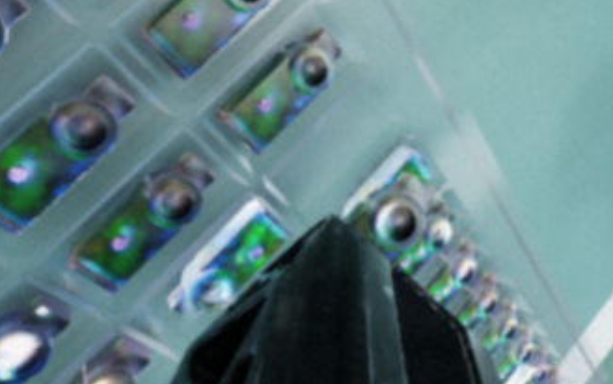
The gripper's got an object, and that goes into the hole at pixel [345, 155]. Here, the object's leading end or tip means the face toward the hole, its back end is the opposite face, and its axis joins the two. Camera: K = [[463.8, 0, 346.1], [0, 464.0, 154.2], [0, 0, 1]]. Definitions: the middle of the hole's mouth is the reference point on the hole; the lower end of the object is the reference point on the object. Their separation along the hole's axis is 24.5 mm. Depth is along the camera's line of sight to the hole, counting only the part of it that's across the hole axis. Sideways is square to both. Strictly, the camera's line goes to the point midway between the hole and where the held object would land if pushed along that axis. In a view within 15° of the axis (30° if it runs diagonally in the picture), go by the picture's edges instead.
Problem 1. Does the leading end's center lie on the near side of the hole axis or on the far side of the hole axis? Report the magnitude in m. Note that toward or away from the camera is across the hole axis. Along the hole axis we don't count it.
0.001 m to the near side

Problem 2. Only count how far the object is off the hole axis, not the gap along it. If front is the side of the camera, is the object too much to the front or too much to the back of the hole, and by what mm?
Too much to the front, 1 mm.

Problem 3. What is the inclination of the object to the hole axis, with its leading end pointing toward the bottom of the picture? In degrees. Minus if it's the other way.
+2

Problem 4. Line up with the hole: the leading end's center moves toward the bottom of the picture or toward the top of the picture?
Up

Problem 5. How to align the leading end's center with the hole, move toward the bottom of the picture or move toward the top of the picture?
Up

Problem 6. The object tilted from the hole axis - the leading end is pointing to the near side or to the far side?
Far side
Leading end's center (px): (363, 236)
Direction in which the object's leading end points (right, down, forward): [-0.26, -0.08, 0.96]
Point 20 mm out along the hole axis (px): (389, 181)
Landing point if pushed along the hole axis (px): (312, 194)
